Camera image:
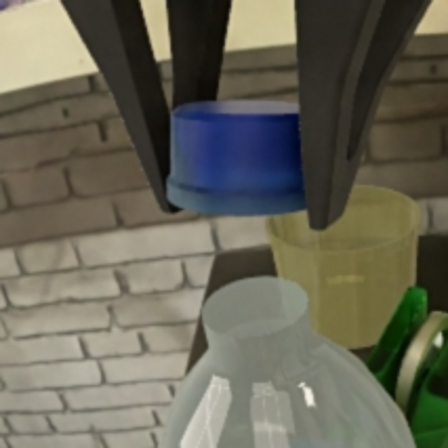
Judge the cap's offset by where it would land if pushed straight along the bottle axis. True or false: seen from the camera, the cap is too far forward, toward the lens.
False
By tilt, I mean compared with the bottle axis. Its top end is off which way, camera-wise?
Away from the camera.
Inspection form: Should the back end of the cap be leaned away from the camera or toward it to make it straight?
The back end should be leaned 8° toward the camera.
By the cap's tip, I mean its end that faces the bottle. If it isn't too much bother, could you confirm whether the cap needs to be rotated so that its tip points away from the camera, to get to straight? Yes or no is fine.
Yes
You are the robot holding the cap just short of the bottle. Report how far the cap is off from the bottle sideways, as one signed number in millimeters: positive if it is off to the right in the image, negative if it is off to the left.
+2.2 mm
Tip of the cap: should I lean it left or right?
Right.
